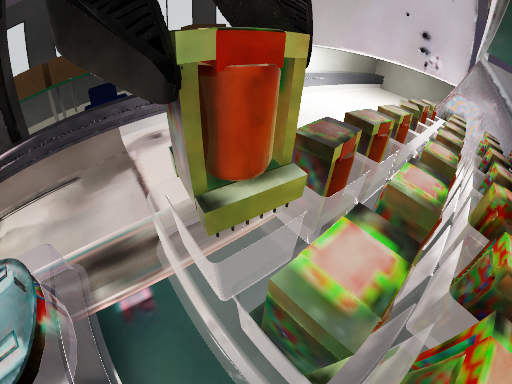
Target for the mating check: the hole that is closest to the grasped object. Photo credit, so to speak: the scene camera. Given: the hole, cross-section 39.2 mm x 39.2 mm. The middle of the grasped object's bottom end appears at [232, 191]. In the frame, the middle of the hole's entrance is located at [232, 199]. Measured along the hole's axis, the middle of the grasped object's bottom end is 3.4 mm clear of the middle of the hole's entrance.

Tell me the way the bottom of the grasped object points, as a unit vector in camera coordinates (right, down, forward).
[-0.05, 0.74, 0.67]

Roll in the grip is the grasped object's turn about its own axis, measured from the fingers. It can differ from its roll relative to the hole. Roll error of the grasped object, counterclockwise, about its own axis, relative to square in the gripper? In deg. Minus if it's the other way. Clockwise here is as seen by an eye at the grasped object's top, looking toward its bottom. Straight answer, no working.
-5.8

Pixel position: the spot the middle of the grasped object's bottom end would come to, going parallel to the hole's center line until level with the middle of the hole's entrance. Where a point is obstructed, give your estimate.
[232, 199]

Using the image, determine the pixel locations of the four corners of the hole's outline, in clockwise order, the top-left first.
[162, 190], [246, 159], [312, 208], [210, 266]

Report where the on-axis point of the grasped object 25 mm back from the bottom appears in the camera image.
[231, 126]

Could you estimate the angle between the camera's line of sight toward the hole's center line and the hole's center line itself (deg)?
49.2

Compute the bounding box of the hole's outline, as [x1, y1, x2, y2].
[162, 159, 312, 266]

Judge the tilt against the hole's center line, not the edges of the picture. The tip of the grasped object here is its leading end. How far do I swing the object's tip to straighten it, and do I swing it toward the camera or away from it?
3.1°, toward the camera

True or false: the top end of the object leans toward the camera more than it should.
True

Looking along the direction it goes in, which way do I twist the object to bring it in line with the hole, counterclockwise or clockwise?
Twist it 5.3° counterclockwise.

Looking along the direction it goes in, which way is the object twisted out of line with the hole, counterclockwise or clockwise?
It's twisted 5.3° clockwise out of line.

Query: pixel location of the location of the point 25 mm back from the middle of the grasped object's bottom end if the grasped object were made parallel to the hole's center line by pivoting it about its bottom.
[229, 124]
